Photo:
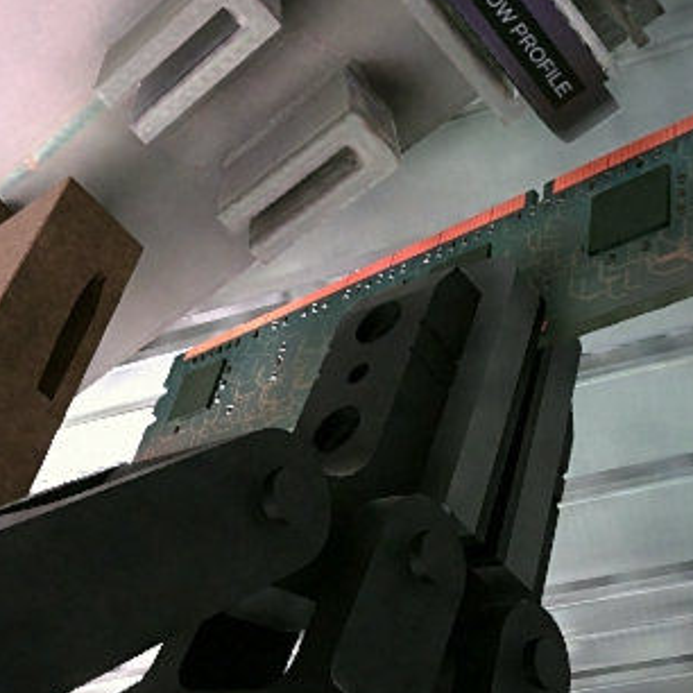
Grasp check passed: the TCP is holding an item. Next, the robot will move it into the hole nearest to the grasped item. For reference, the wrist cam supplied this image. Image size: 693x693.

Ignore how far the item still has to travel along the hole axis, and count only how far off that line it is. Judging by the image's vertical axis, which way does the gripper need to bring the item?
Up
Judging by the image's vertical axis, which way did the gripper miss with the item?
Down
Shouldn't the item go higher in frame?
Yes
